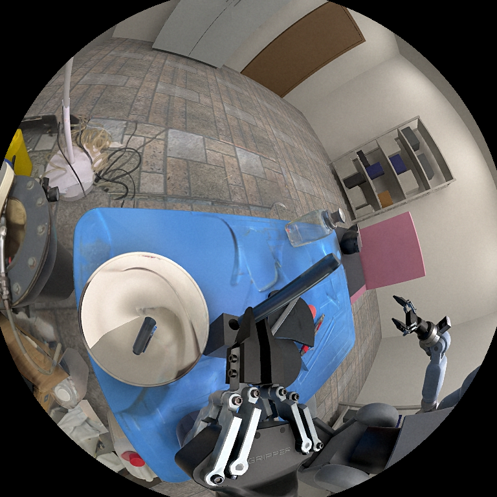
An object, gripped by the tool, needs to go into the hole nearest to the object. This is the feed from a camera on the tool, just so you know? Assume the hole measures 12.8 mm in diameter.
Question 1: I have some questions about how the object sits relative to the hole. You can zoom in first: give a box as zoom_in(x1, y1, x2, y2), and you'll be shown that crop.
zoom_in(190, 270, 290, 370)
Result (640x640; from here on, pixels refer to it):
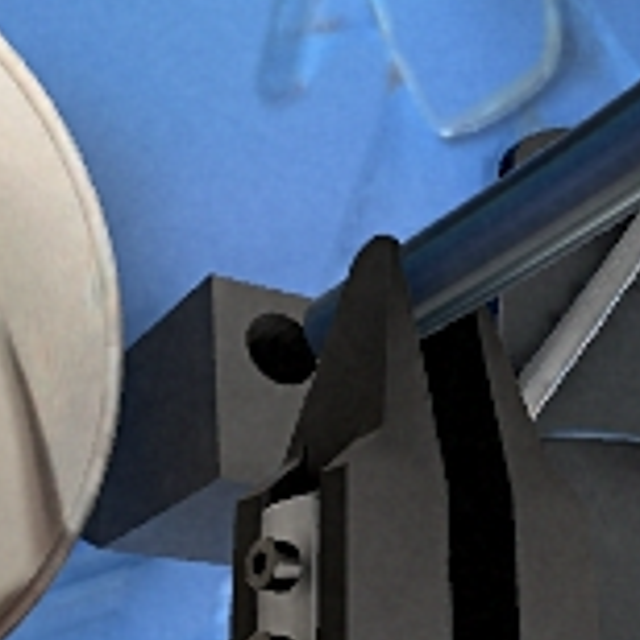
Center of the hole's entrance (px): (282, 348)
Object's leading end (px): (339, 334)
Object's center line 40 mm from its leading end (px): (561, 197)
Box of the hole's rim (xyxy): [246, 312, 317, 386]
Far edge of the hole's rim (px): (306, 330)
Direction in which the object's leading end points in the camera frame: [-0.62, 0.62, 0.48]
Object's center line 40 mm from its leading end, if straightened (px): (538, 180)
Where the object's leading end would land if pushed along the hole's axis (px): (237, 408)
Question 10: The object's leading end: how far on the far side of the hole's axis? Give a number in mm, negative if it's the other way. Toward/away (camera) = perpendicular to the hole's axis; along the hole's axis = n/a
-14.3
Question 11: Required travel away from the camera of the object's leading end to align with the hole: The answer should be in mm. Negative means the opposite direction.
14.3
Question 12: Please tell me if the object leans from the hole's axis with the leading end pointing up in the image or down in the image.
Up
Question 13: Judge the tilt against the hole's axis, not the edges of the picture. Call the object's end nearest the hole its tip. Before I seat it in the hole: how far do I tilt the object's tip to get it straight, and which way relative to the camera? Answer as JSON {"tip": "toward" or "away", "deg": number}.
{"tip": "away", "deg": 1.9}
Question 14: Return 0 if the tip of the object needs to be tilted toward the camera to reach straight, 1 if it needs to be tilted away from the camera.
1
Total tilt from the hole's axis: 4.8°
